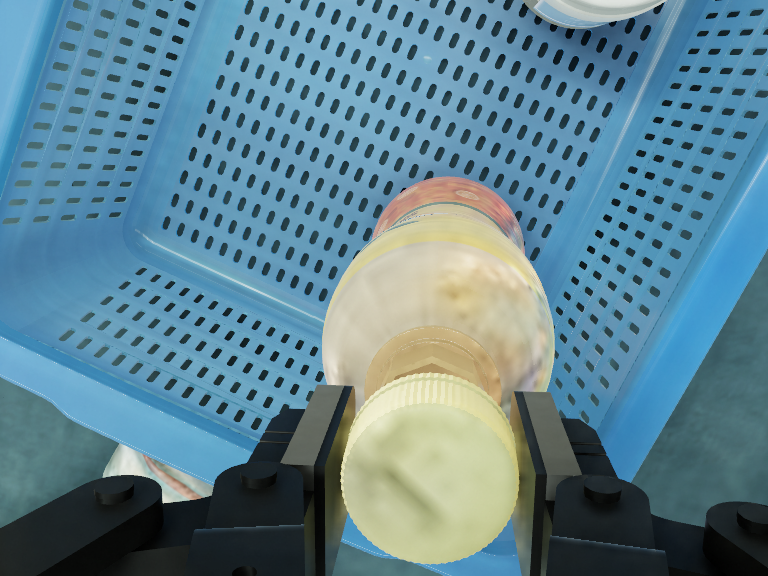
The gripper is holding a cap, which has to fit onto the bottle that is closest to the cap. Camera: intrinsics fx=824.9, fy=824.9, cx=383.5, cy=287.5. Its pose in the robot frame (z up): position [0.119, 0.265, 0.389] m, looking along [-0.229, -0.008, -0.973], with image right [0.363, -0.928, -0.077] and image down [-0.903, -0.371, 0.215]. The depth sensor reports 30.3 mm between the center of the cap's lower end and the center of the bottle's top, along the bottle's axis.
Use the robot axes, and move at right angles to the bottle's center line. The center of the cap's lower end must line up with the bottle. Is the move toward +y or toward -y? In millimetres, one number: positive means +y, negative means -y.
-0.8
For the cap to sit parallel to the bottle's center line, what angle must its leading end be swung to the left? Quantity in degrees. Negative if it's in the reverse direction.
-0.7
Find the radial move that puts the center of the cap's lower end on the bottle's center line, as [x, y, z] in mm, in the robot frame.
[-3.8, -0.8, 0.0]
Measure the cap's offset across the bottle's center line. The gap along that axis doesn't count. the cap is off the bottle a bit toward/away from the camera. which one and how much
toward, 3.9 mm
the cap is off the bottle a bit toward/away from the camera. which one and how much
toward, 3.9 mm
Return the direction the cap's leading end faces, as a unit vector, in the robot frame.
[-0.02, 0.01, -1.00]
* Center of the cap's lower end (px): [431, 452]
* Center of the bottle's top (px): [430, 411]
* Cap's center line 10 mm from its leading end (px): [430, 476]
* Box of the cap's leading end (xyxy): [347, 372, 515, 530]
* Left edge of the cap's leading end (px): [347, 447]
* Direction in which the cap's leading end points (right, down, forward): [0.07, -0.20, 0.98]
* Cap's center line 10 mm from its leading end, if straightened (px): [429, 476]
